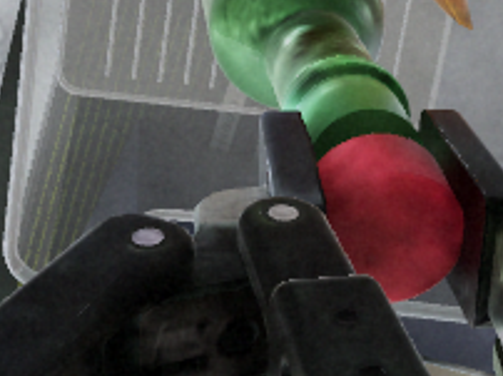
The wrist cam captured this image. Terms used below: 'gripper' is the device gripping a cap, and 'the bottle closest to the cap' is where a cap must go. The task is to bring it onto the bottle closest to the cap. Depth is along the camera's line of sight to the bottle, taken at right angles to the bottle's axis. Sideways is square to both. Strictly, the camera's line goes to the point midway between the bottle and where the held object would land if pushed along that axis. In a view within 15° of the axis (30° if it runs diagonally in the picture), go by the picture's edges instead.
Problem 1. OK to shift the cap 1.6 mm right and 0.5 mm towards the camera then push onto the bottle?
No. Tilt the cap's tail end 2.4° right and 3.8° towards the camera, pivoting on its leading end. Then make that move, and slide it straight on.
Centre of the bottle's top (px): [367, 164]
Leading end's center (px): [372, 196]
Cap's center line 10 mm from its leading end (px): [386, 229]
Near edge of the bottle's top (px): [342, 115]
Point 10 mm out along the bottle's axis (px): [380, 189]
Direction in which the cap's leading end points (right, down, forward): [-0.06, -0.35, 0.93]
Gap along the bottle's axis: 10.0 mm
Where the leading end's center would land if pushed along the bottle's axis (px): [360, 170]
